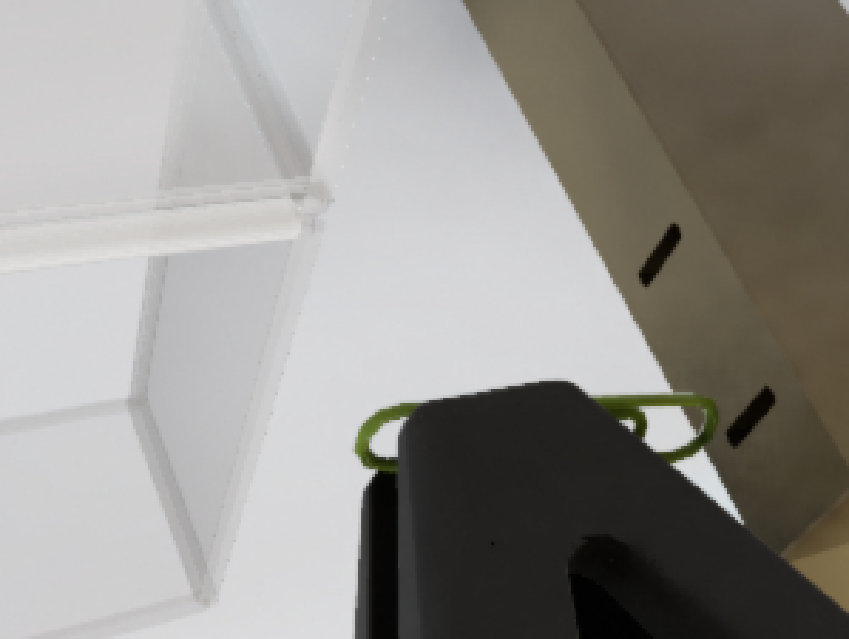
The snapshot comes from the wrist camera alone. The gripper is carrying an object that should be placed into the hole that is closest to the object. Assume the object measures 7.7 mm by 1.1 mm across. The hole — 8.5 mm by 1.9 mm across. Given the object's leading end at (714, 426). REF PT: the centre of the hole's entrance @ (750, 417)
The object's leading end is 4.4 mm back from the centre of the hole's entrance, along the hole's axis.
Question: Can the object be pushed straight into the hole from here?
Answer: Not yet. Tilt the object's back end 8 degrees down in the image and 3 degrees closer to the camera, pivoting on its leading end. Twist it 20 degrees clockwise, as seen from its back end. Then guide it straight in.
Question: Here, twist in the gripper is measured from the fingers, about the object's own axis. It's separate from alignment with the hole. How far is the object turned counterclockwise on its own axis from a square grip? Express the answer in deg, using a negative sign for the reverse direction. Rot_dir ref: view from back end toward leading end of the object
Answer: +21
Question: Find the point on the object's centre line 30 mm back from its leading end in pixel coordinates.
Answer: (388, 444)
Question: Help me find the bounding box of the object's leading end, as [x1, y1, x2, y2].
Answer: [702, 397, 728, 454]
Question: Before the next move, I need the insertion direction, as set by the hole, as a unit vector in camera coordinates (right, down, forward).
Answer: [0.78, -0.15, 0.61]
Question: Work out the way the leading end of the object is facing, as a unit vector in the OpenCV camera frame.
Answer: [0.82, -0.02, 0.57]
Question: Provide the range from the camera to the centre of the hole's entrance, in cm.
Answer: 11.7 cm
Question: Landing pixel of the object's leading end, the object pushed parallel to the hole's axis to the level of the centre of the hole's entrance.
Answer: (752, 418)
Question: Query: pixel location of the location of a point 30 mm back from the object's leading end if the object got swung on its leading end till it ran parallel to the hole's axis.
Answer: (403, 495)
